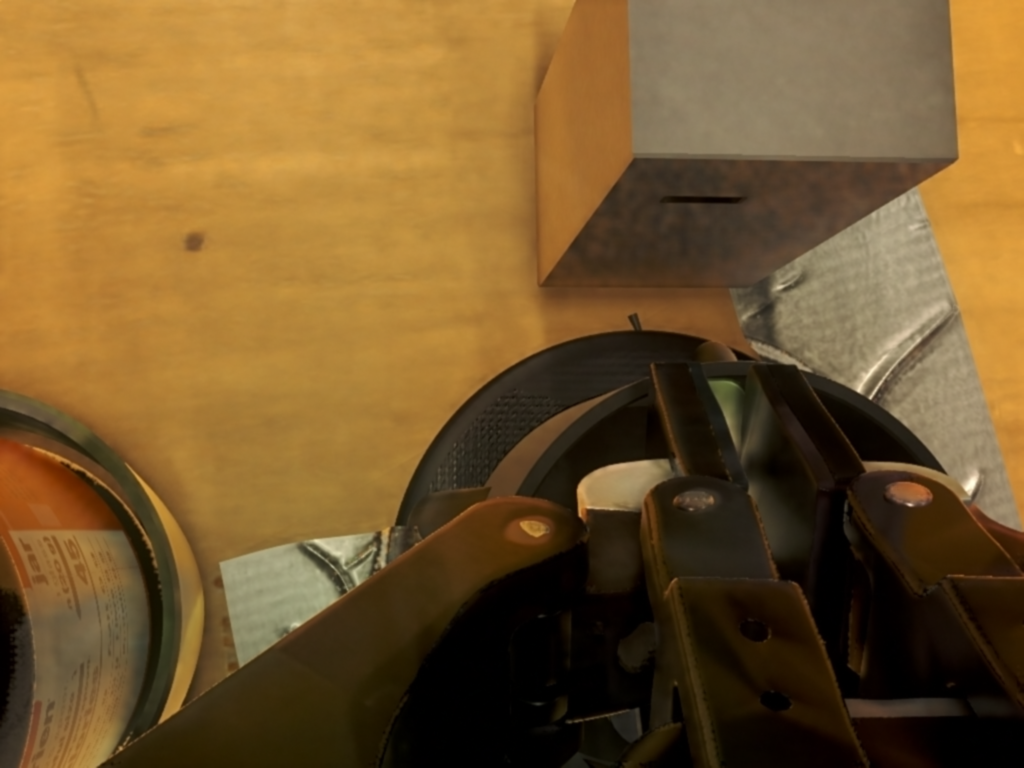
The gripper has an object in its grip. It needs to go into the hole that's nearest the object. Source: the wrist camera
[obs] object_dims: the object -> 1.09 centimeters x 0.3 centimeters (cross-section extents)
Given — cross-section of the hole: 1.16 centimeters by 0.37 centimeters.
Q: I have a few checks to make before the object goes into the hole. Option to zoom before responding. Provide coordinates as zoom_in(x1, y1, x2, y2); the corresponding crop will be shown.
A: zoom_in(550, 130, 830, 410)
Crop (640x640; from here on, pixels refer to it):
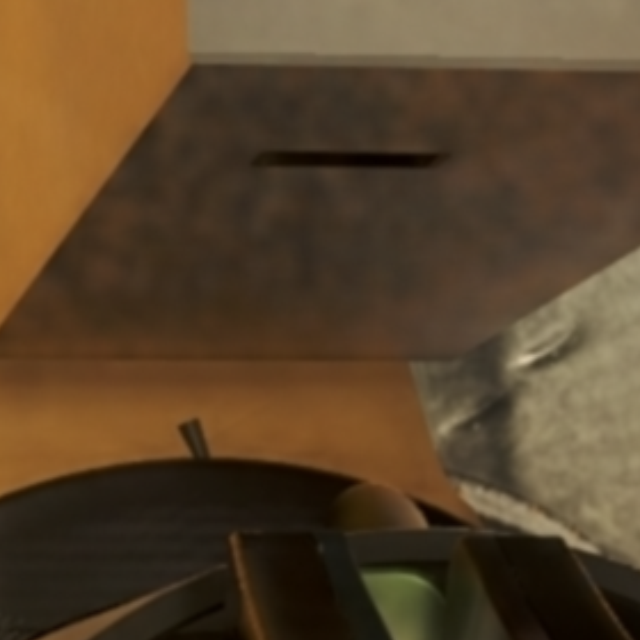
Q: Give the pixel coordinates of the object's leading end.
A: (372, 568)
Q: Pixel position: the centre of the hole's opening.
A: (350, 159)
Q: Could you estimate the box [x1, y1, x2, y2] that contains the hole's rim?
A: [258, 151, 442, 168]
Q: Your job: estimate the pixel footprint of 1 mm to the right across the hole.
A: 15.2
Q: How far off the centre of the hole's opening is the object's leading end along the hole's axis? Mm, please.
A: 28 mm
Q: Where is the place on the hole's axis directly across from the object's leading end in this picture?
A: (365, 574)
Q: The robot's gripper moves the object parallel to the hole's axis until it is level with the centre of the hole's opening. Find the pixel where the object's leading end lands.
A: (356, 146)
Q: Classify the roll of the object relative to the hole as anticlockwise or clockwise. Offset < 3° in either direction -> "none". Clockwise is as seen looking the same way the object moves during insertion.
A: anticlockwise
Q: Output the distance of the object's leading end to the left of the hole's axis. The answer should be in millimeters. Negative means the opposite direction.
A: 0
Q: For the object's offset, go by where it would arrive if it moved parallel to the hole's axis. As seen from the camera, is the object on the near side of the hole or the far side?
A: near
